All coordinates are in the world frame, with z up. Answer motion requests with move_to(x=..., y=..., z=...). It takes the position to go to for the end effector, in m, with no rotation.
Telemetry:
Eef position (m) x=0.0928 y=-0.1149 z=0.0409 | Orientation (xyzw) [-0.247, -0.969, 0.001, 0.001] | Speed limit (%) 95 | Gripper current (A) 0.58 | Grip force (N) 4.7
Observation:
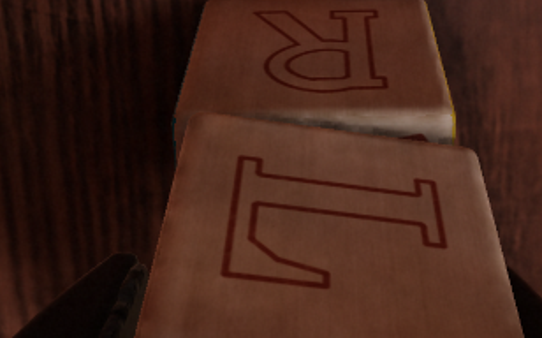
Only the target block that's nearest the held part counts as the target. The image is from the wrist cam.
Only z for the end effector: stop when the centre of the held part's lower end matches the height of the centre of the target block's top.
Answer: move_to(x=0.0928, y=-0.1149, z=0.0405)

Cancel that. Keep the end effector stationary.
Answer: move_to(x=0.0928, y=-0.1149, z=0.0409)
